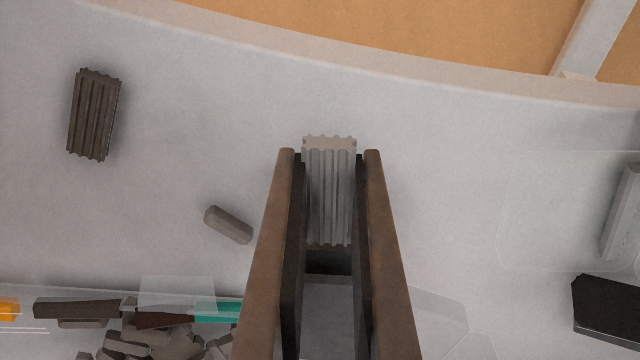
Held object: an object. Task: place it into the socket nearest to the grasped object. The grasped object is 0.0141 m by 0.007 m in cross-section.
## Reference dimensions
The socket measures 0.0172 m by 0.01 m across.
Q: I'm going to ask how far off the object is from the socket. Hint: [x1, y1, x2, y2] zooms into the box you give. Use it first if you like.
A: [220, 90, 450, 320]
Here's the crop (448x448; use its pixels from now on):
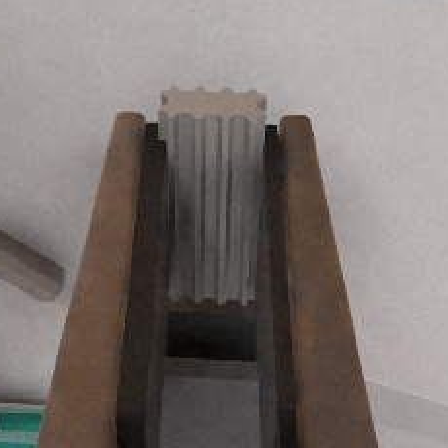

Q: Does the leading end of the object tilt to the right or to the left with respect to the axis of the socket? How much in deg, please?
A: left, 0.7 degrees

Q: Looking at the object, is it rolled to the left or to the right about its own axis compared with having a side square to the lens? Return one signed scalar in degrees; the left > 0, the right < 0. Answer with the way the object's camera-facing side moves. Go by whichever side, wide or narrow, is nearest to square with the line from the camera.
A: 3.0

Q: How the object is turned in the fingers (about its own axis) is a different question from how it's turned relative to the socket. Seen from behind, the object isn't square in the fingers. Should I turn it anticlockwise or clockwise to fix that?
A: anticlockwise

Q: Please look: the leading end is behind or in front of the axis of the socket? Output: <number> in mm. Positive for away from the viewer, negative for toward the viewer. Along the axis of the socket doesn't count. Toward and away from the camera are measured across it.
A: 3.4

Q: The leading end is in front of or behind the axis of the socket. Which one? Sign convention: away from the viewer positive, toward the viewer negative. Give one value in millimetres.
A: 3.4
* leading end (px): (209, 286)
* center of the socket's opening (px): (210, 335)
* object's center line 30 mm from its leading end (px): (212, 137)
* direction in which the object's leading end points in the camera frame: [0.00, 0.74, 0.67]
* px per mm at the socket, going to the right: 6.4
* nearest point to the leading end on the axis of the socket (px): (210, 302)
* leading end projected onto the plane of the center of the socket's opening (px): (210, 320)
